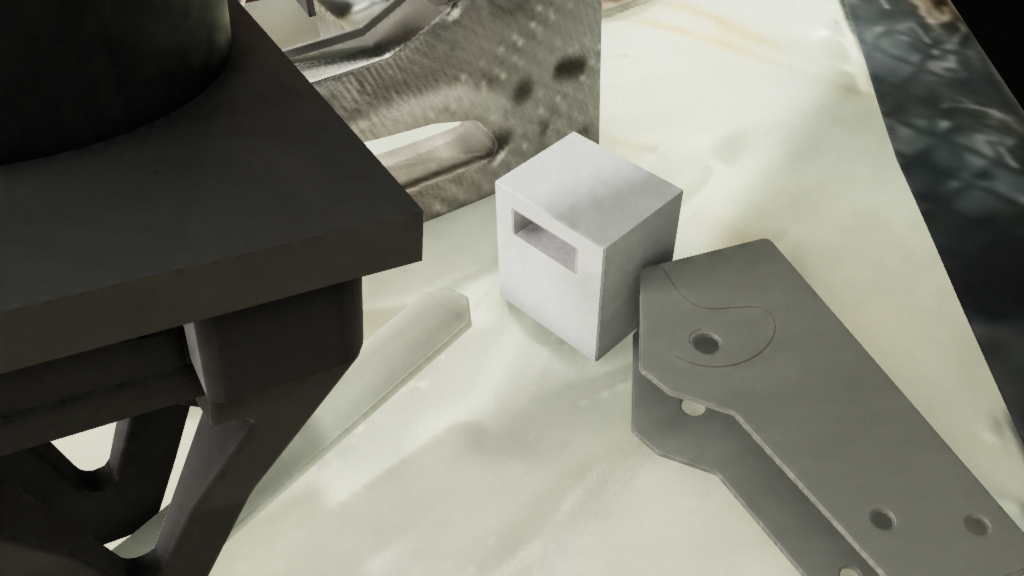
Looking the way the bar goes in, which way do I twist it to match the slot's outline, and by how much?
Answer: Clockwise, 4°

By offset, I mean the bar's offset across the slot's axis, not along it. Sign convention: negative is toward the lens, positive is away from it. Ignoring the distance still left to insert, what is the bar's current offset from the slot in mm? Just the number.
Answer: -3.1

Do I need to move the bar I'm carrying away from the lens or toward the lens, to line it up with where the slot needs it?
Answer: I need to move it away from the lens.

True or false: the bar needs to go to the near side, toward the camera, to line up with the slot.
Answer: False

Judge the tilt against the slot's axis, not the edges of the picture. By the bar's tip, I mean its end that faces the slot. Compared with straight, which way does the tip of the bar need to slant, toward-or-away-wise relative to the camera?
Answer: Away from the camera

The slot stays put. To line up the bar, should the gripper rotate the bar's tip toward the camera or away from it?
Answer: Rotate the tip 7° away from the camera.

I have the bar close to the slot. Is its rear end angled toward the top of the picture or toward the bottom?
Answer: Bottom

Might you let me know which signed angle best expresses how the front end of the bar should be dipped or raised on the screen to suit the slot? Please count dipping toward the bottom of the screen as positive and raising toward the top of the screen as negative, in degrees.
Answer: +5°

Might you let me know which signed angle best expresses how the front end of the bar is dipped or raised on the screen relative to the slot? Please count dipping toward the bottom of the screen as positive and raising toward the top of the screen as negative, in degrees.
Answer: -5°
